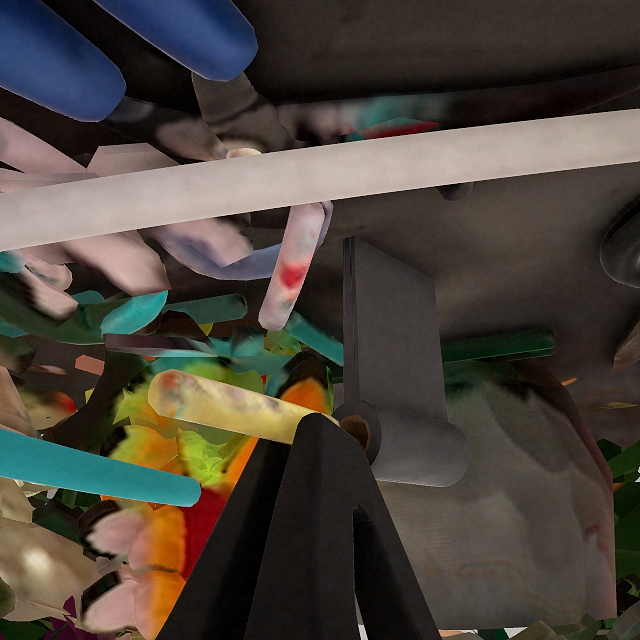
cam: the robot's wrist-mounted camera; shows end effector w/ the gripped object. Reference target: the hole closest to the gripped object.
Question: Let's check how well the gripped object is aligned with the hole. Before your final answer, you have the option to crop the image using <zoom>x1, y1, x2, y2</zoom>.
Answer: <zoom>210, 310, 440, 540</zoom>
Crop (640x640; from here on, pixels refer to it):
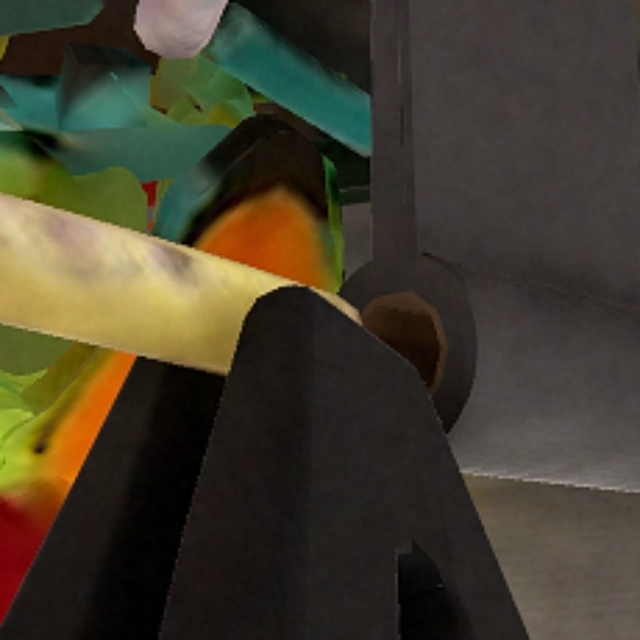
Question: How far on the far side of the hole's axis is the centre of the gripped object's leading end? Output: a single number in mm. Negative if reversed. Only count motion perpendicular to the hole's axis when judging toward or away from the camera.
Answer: -1.9
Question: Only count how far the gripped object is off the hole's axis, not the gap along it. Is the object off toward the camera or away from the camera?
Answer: toward the camera
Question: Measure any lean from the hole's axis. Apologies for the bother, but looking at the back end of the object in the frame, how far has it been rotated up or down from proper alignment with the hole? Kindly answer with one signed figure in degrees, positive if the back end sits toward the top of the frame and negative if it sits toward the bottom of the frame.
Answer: +3°
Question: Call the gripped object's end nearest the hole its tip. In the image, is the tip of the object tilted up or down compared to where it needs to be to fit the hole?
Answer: down
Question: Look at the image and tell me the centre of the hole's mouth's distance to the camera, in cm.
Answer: 11.5 cm
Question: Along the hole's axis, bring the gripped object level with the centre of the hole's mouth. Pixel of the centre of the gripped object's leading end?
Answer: [415, 364]
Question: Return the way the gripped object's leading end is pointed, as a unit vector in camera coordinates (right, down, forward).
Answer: [0.67, 0.30, 0.67]
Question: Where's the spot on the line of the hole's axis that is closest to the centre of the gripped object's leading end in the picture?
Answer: [322, 342]
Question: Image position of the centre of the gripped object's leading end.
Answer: [343, 351]
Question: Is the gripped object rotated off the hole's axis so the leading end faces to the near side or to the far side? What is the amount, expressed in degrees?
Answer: near side, 1 deg
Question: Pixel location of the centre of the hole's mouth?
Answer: [393, 355]
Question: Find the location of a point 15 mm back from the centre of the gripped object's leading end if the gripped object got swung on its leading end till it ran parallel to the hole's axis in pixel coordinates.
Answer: [167, 320]
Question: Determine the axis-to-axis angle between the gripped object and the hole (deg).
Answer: 3 deg
